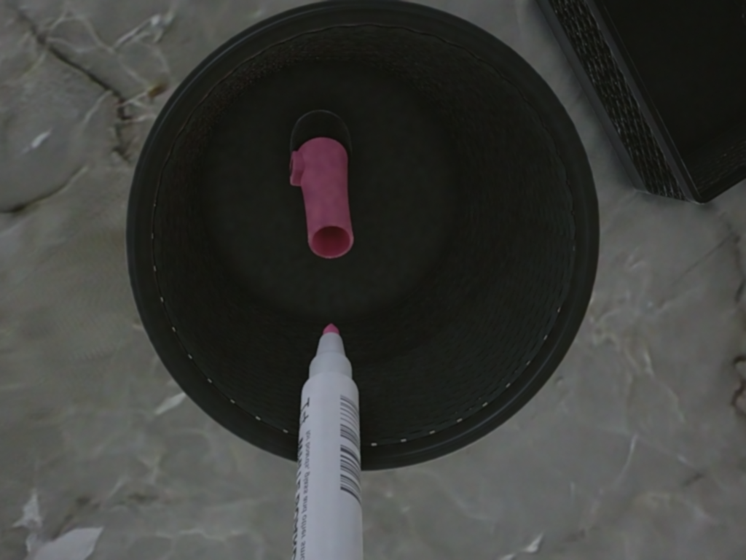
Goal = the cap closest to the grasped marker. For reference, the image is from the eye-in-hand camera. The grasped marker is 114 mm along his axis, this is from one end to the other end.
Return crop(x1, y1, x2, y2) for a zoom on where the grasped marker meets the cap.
crop(220, 130, 520, 430)
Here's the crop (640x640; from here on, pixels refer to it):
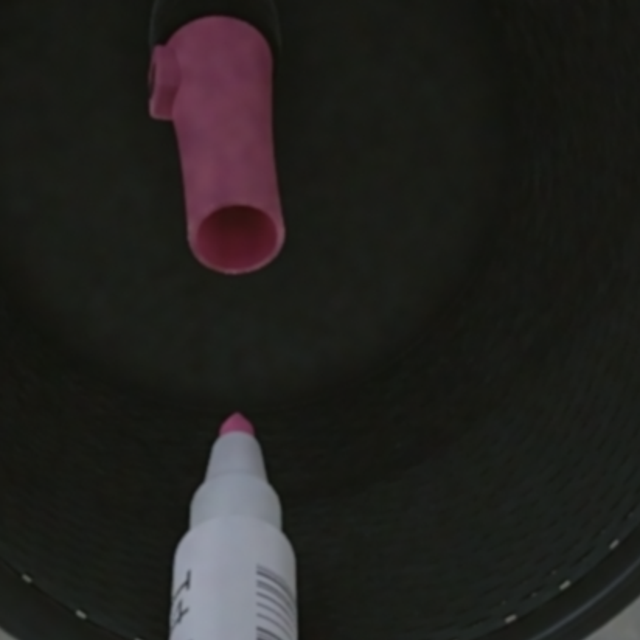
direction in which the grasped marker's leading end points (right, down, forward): [-0.03, -0.50, 0.87]
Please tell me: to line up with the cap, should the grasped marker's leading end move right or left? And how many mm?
right, 2.1 mm
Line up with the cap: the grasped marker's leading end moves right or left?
right
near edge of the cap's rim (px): (233, 204)
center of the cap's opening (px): (236, 237)
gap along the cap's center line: 27.5 mm
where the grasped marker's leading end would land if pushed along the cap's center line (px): (219, 248)
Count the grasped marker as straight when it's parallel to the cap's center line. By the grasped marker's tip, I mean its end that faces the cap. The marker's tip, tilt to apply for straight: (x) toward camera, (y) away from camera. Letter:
x
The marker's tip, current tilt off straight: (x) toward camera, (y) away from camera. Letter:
y
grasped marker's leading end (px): (237, 416)
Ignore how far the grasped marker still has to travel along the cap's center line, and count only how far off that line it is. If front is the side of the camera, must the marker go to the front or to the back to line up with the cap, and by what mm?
To the front, 1.4 mm.
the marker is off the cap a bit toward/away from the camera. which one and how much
away, 1.4 mm
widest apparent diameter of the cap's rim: 82 px
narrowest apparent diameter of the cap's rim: 64 px
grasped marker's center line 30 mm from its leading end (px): (234, 603)
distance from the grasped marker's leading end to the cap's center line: 2.5 mm
